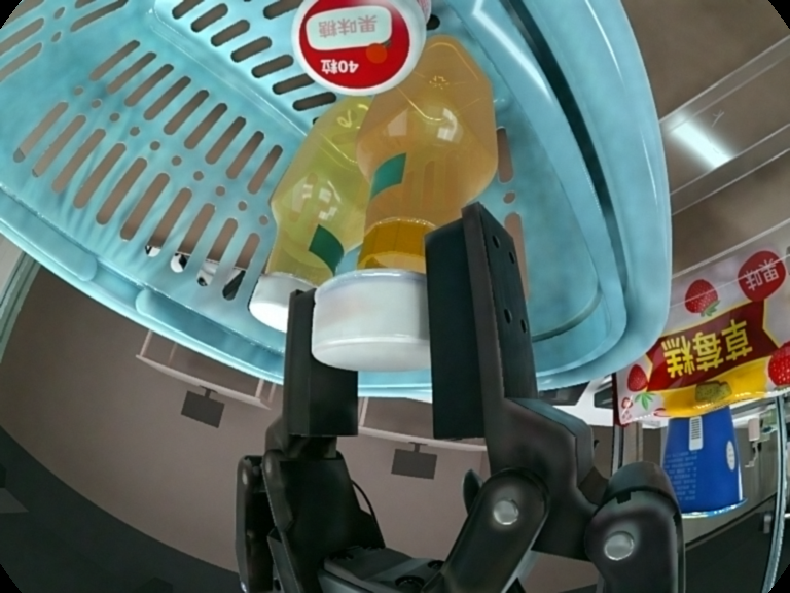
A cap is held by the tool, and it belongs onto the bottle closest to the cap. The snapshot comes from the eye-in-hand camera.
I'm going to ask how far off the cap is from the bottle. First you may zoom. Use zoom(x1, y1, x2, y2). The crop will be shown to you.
zoom(190, 130, 520, 460)
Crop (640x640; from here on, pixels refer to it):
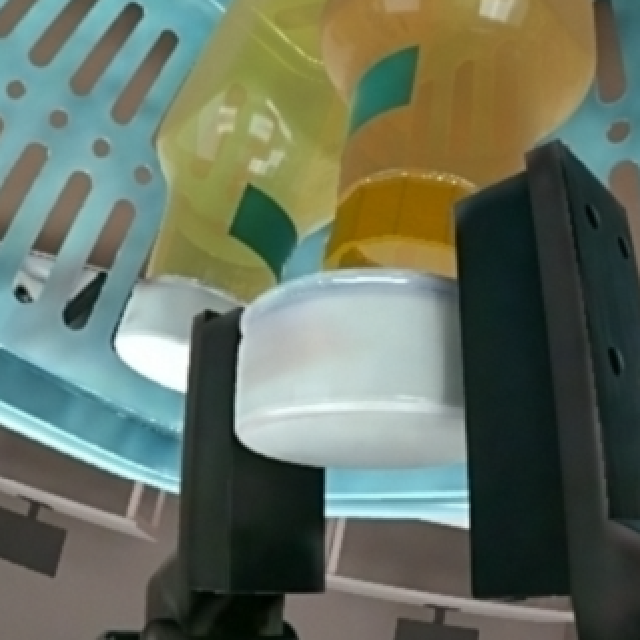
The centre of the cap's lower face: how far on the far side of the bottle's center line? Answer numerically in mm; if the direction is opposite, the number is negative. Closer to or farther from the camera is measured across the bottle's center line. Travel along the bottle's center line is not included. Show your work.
Leading end at [376, 330], bottle at [412, 291]
Gap along the axis ≈ 16.3 mm
Pushed straight on, it lands at [395, 240]
Its miss has a component of 47.5 px toward the camera
Scale that way ≈ 3.23 px/mm
Offset = 47.5 / 3.23 = 14.7 mm
Answer: -14.7
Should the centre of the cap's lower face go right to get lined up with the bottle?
yes
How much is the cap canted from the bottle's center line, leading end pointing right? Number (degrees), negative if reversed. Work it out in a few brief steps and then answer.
Leading end at [376, 330]
10 mm back along its center line: [376, 397]
If it were straight, that would be at [363, 394]
The difference has a component of 13.1 px right
At about 7.22 px/mm, that's 13.1 / 7.22 = 1.8 mm
Its rear end leans asin(1.8 / 10) = 10° that way, so its leading end points left
Answer: -10
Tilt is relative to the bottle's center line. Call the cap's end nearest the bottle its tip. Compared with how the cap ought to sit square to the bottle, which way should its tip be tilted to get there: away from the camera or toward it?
Away from the camera
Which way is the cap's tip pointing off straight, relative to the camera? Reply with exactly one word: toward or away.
toward
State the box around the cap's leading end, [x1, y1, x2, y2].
[241, 266, 512, 374]
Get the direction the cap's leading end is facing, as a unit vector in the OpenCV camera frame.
[-0.01, -0.92, 0.40]
